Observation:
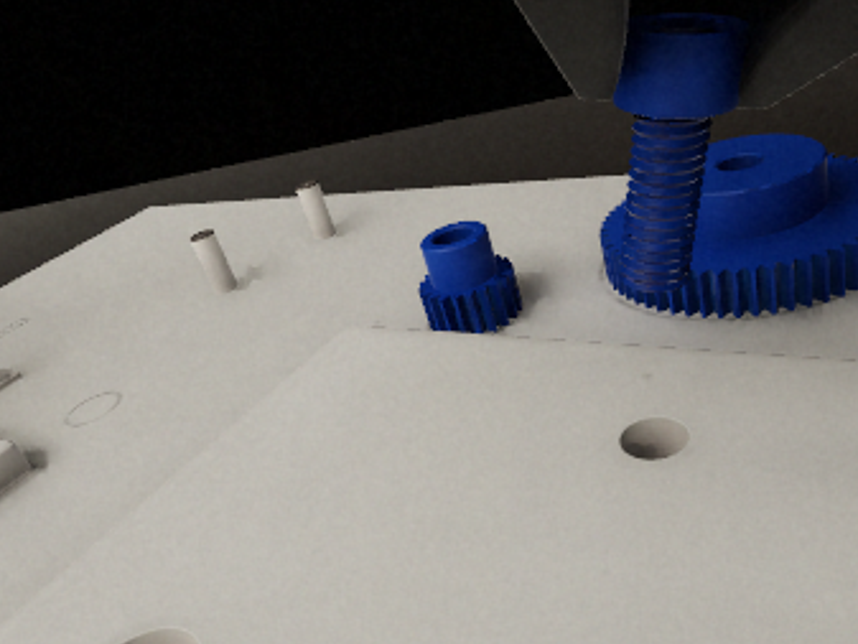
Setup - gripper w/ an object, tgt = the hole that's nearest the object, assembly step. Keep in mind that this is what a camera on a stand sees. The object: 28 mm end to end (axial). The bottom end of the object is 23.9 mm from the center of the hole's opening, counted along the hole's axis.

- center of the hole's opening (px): [653, 437]
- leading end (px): [653, 277]
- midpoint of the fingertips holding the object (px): [660, 79]
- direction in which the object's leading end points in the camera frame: [0.04, 0.85, 0.53]
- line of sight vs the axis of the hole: 52 degrees
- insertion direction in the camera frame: [0.27, 0.83, 0.48]
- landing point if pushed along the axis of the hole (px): [676, 433]
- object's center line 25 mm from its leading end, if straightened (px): [620, 64]
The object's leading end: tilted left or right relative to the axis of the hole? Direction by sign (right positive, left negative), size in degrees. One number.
-14
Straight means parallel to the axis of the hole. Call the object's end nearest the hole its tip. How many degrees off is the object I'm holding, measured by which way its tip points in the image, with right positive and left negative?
-14°
